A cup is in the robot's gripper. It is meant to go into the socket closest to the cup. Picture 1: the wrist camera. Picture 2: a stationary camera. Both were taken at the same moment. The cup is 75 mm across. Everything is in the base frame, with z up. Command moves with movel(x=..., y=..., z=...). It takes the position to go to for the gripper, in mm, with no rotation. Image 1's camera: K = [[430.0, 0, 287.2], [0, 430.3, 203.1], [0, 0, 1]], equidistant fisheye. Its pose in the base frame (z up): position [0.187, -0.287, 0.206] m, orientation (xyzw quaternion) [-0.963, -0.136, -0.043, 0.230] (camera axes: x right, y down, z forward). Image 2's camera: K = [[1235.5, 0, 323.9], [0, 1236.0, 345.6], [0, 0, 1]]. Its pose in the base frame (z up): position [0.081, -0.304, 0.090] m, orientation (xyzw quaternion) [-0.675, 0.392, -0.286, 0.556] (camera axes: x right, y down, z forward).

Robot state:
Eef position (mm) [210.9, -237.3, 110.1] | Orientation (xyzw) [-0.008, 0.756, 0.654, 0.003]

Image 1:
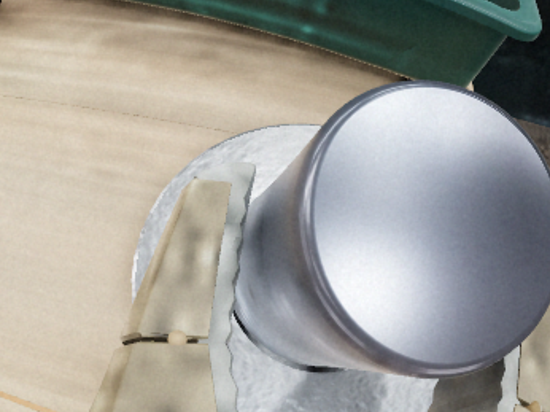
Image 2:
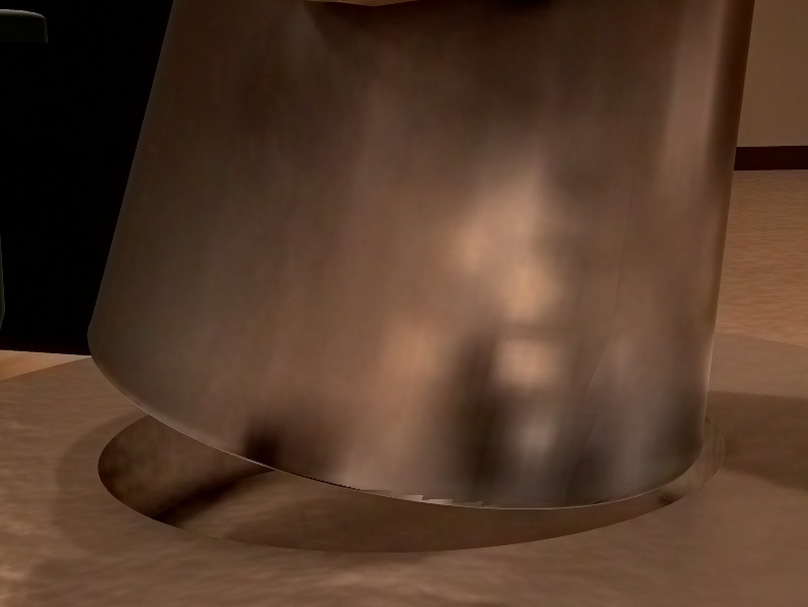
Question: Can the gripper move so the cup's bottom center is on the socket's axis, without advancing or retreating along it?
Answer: movel(x=211.7, y=-238.2, z=110.1)
